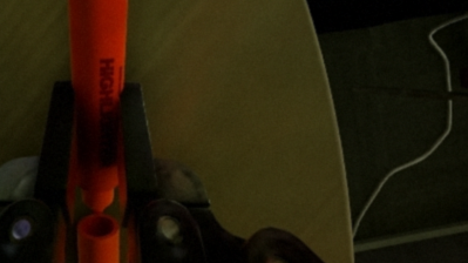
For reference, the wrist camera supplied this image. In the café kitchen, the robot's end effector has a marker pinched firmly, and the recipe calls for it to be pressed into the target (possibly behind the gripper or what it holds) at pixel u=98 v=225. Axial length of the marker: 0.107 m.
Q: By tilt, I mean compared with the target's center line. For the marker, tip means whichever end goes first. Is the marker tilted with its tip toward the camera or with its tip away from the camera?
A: It's tilted 15.1° with its tip away from the camera.

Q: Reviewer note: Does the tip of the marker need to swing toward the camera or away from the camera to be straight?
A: The tip needs to swing 15.1° toward the camera.
